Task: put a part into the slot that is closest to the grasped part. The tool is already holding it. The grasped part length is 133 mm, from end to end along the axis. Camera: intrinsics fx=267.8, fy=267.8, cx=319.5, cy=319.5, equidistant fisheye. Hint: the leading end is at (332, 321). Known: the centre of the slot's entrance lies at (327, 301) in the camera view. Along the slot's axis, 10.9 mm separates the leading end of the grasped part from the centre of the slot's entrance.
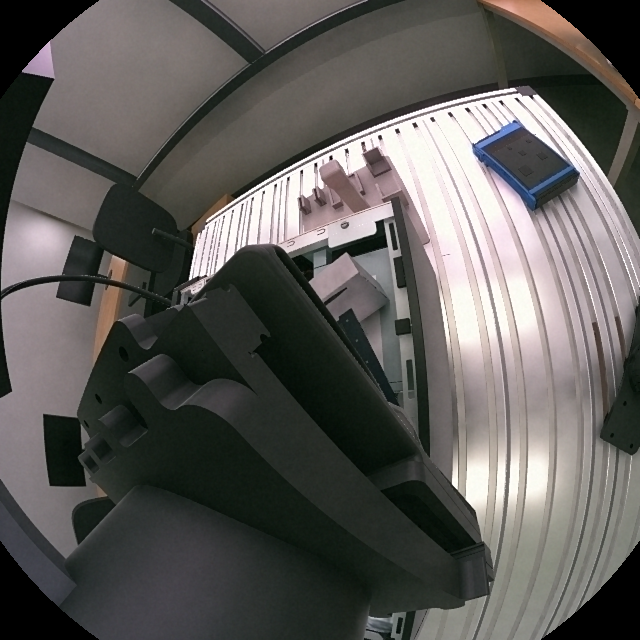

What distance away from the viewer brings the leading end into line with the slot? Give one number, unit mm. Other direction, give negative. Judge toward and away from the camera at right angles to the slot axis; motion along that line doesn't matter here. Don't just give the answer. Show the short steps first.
Leading end at (332, 321), slot at (327, 301)
Gap along the axis ≈ 10.9 mm
Pushed straight in, it lands at (326, 307)
Its miss has a component of 4.8 px away from the viewer
Scale that way ≈ 0.78 px/mm
Offset = 4.8 / 0.78 = 6.2 mm
So: -6.2
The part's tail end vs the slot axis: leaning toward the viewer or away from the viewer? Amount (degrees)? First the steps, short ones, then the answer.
If it were straight, the part would be seen about 63° from end-on
It's seen about 64° from end-on
Its tail end leans 64 - 63 = 1° away from the viewer, so its leading end points toward the viewer
So: Away, 1°
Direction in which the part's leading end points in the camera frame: [-0.35, -0.81, 0.47]
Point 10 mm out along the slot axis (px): (333, 314)
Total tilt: 1°
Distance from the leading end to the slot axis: 6.6 mm
